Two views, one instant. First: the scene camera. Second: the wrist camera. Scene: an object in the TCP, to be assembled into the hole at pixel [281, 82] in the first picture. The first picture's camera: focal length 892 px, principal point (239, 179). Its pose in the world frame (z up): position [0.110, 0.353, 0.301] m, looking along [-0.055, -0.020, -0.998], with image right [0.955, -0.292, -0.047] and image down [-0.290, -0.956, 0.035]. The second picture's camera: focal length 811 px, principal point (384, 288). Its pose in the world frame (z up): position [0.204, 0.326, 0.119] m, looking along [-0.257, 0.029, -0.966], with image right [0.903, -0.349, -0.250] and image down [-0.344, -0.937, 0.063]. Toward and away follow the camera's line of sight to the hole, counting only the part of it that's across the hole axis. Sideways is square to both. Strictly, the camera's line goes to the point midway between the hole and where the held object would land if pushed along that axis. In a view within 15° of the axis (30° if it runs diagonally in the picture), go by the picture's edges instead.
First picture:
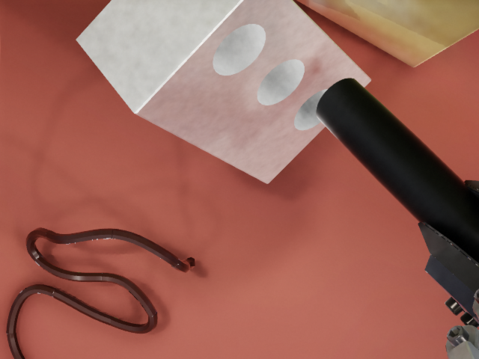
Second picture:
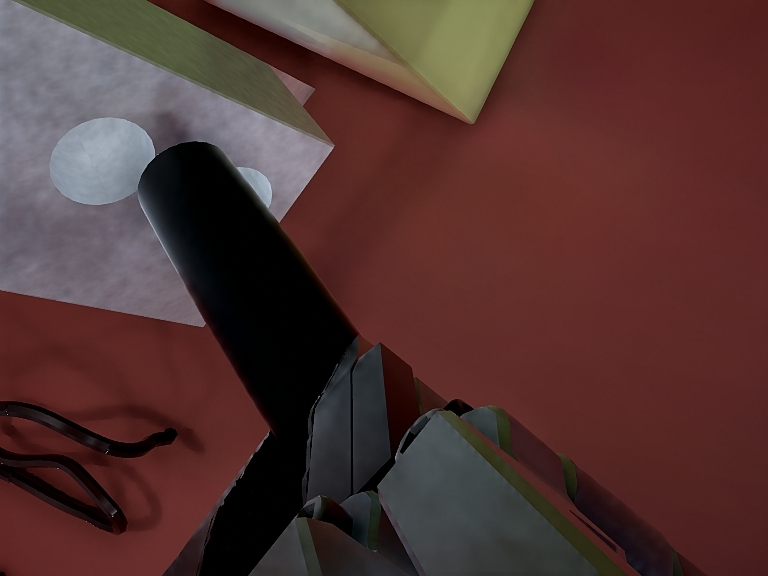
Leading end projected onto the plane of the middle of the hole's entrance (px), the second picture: (156, 134)
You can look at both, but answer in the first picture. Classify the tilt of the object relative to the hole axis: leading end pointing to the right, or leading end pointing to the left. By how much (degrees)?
Left, 1°
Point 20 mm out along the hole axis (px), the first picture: (313, 117)
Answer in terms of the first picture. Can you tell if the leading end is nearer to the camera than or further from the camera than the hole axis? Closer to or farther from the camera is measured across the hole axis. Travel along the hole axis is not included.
Further
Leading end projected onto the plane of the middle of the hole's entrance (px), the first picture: (307, 69)
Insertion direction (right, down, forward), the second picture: [-0.49, -0.65, 0.58]
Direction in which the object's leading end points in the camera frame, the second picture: [-0.51, -0.64, 0.57]
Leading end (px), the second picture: (184, 181)
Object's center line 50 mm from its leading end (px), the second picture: (299, 354)
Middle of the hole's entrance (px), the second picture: (104, 162)
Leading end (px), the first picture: (335, 98)
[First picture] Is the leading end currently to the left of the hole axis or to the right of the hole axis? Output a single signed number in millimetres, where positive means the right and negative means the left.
11
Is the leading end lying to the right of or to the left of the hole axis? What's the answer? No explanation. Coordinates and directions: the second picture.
Right
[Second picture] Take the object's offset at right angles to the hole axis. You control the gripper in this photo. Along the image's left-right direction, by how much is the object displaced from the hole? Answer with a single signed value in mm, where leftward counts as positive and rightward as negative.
-12 mm
